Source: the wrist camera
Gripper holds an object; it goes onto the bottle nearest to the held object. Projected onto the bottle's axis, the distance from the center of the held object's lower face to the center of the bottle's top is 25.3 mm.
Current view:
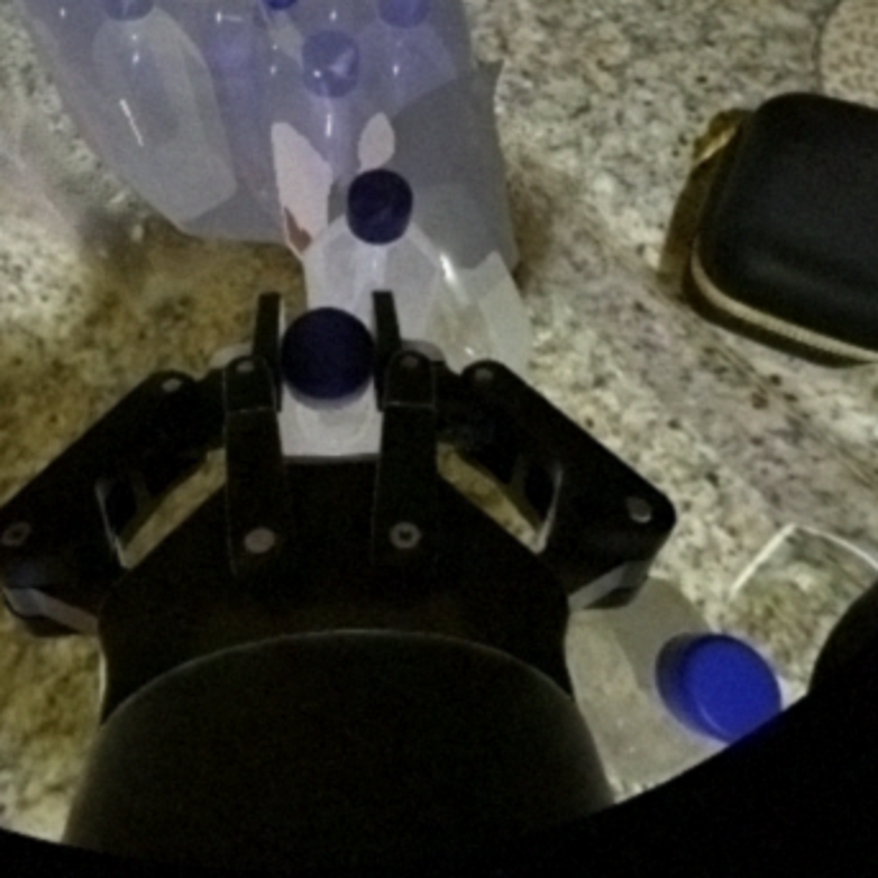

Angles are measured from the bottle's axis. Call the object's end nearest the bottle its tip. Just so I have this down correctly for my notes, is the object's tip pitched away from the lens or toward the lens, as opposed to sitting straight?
Away
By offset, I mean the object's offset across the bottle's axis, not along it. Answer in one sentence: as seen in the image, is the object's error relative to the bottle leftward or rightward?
Its error is leftward.
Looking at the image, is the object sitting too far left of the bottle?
Yes
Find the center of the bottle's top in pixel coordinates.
(334, 393)
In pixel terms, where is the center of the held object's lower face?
(327, 367)
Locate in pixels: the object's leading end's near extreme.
(329, 413)
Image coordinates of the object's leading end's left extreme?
(281, 369)
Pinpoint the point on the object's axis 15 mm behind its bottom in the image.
(326, 354)
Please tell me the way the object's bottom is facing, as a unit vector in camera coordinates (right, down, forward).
[-0.02, 0.32, 0.95]
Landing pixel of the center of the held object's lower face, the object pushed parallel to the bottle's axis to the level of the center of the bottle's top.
(329, 394)
